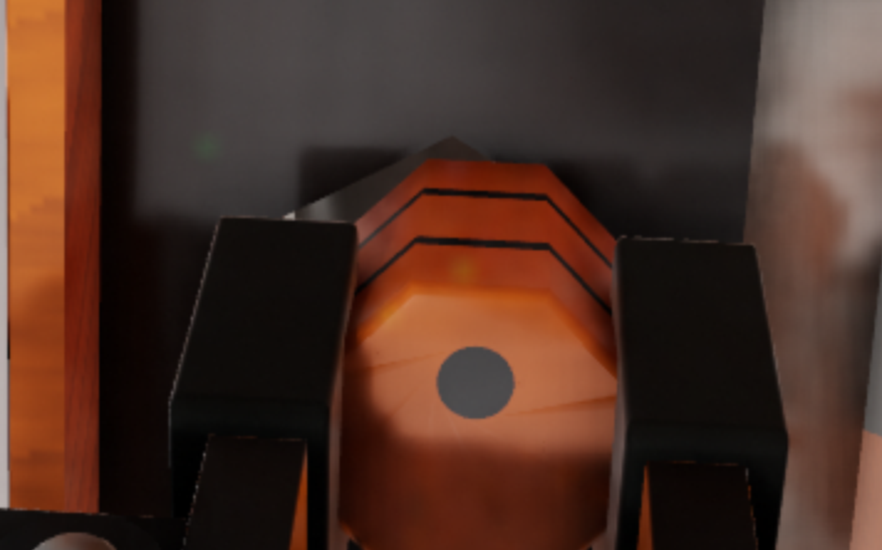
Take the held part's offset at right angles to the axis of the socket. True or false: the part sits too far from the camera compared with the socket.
False

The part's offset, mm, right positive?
1.8 mm
